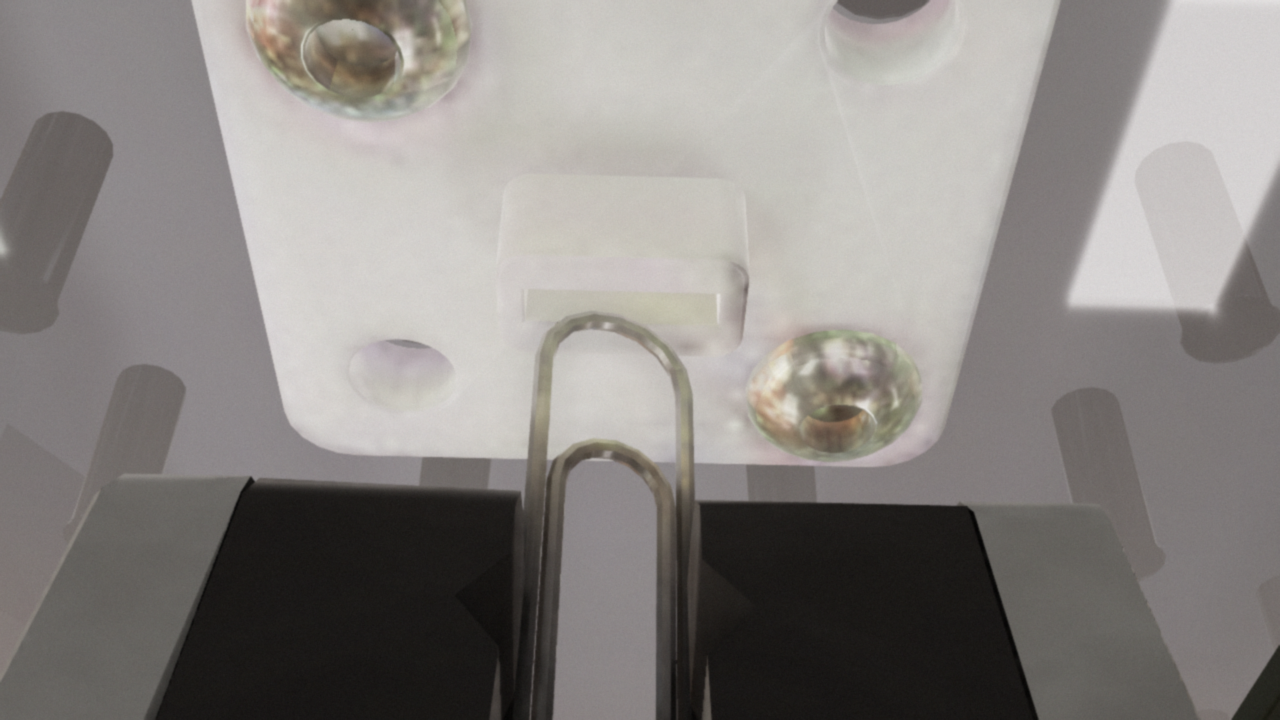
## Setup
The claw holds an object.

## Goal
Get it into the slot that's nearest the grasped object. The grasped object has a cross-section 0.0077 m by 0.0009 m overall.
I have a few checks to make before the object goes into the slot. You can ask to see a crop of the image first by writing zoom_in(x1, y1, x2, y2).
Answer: zoom_in(260, 30, 950, 720)
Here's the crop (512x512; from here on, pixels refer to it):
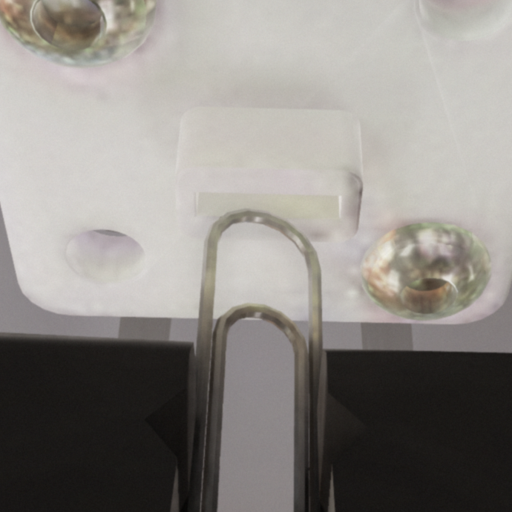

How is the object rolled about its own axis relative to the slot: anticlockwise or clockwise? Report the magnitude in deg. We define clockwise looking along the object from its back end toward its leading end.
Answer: clockwise, 21 deg

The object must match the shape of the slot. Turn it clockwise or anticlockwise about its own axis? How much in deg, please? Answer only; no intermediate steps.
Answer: anticlockwise, 21 deg

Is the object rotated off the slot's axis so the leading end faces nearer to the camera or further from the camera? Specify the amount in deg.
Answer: 0 deg

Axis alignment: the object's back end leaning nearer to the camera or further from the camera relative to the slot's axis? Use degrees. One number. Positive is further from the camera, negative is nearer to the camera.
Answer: 0

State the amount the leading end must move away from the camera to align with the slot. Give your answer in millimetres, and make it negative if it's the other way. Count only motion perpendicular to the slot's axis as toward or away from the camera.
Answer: 2

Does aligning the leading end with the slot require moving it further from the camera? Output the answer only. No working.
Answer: yes
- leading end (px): (265, 212)
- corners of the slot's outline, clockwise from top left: (195, 193), (341, 197), (339, 220), (196, 217)
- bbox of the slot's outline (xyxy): [195, 193, 341, 220]
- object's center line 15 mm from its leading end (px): (259, 411)
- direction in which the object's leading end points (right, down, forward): [0.01, -0.74, 0.67]
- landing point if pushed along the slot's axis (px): (265, 180)
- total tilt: 0 deg
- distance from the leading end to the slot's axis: 2 mm
